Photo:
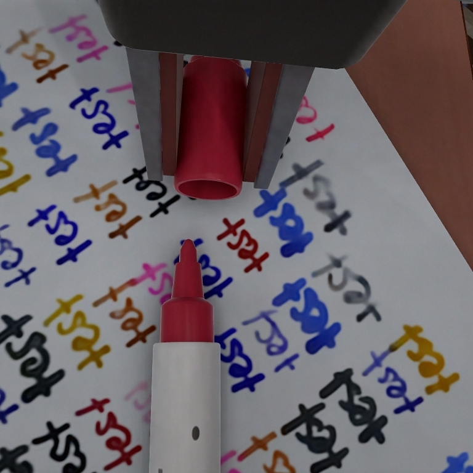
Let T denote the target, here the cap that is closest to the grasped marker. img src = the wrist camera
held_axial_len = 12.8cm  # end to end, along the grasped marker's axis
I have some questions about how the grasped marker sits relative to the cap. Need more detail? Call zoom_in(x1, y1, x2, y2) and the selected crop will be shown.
zoom_in(100, 130, 290, 320)
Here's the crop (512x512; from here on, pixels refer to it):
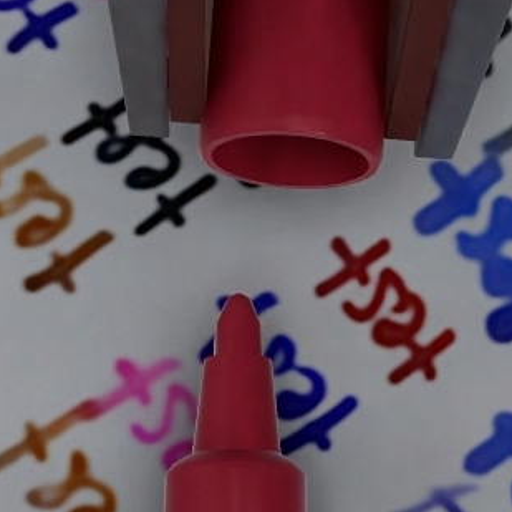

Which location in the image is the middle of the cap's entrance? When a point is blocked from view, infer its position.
[290, 161]

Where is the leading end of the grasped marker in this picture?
[239, 291]

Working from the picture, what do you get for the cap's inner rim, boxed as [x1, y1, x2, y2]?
[211, 134, 369, 186]

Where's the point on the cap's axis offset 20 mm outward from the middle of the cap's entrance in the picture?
[276, 385]

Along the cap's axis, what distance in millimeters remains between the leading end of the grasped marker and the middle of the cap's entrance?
8.7 mm

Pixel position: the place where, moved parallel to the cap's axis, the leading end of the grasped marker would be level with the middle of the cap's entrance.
[245, 205]

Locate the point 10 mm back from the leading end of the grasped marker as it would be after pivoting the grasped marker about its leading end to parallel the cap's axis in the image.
[231, 393]

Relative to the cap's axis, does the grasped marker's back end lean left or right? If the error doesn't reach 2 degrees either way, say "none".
Right

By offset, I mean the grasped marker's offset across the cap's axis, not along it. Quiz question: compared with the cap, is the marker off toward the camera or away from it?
Away from it
